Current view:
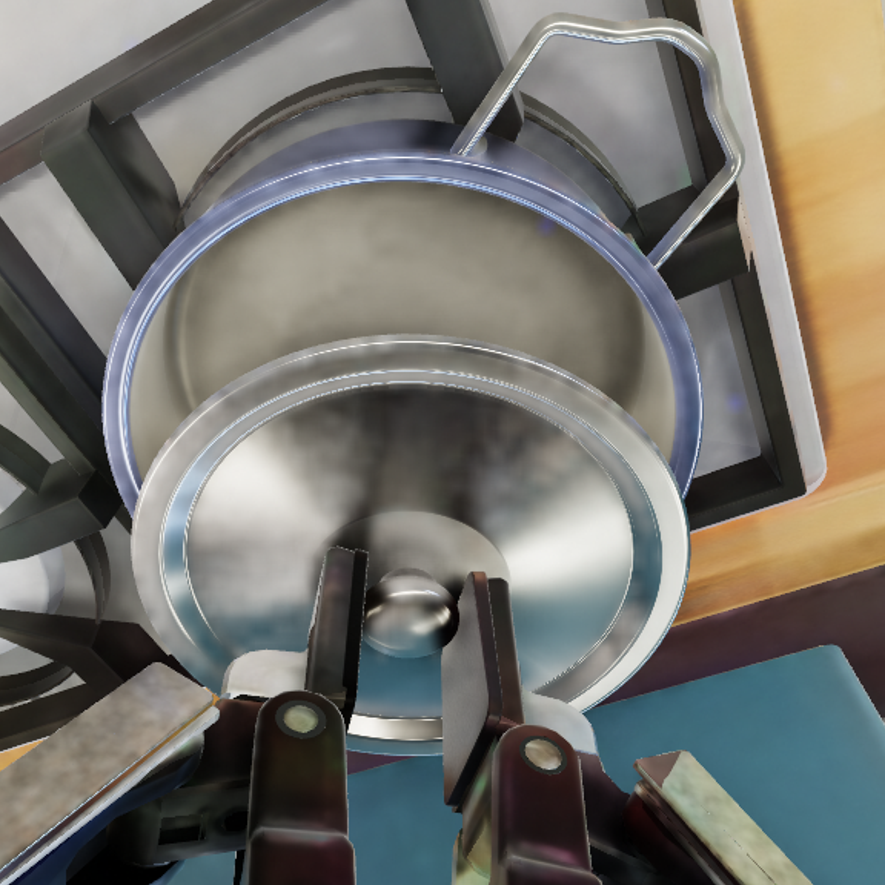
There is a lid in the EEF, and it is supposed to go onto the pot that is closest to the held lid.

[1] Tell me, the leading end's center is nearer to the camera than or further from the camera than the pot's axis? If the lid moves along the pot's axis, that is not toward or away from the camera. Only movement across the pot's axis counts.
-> Further

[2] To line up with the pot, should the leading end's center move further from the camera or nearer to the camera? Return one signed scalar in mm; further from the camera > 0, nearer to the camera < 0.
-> -24

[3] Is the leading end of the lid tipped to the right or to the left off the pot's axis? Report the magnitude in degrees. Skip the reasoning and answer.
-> 0°

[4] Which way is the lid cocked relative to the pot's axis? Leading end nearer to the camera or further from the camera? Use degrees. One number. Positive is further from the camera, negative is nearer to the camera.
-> 0

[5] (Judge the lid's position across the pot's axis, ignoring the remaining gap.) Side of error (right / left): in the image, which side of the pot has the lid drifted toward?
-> Right

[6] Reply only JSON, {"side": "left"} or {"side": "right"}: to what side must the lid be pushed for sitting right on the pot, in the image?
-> {"side": "left"}

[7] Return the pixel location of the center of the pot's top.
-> (399, 464)

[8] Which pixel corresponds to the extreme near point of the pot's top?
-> (406, 154)

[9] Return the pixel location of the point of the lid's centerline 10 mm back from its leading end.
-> (407, 612)

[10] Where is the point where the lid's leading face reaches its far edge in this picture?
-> (403, 723)

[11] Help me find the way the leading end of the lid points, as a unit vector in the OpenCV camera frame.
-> [0.03, -0.69, 0.73]

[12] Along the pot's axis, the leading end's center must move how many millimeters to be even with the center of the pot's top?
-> 1 mm

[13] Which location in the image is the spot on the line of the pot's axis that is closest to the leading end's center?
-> (399, 467)

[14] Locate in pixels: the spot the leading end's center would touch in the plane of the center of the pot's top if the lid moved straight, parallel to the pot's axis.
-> (408, 571)
